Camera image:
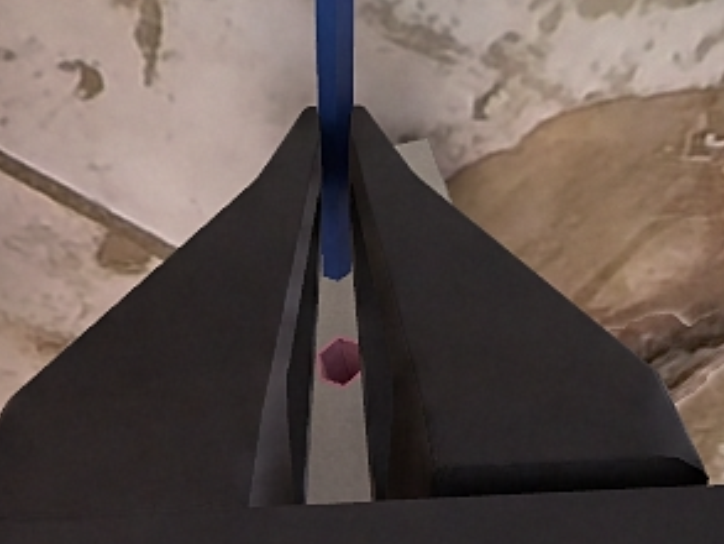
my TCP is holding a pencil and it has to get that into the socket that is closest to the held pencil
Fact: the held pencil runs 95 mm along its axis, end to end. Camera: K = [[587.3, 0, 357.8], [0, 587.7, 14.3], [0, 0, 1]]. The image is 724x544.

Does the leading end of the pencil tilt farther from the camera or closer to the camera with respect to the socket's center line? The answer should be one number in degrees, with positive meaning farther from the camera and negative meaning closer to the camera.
0
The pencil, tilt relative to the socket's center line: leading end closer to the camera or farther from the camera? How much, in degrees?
0°
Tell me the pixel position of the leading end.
(336, 267)
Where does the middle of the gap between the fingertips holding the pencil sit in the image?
(334, 130)
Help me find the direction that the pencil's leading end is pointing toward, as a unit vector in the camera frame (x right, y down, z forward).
[-0.01, 0.87, 0.50]
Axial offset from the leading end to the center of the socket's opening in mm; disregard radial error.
35.2 mm
